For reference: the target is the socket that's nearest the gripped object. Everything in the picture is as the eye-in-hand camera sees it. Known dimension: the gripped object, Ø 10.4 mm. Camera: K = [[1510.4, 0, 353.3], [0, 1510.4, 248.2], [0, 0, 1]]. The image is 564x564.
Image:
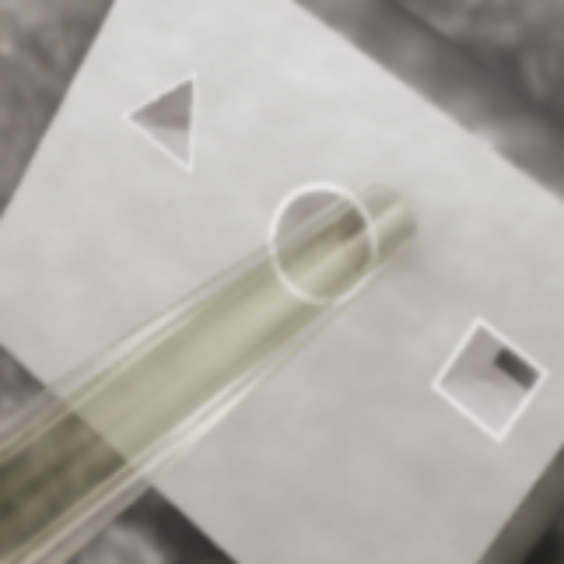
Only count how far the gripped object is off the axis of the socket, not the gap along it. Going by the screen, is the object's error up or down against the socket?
The error is up on the screen.
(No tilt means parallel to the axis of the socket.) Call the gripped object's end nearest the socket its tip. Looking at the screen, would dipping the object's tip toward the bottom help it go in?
Yes
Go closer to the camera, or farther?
Farther.
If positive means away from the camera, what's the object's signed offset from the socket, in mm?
-9 mm
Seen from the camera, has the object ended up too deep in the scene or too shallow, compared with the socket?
Too shallow
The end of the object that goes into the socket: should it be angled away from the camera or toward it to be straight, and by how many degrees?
Toward the camera, 9°
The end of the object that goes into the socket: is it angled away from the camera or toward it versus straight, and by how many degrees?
Away from the camera, 9°
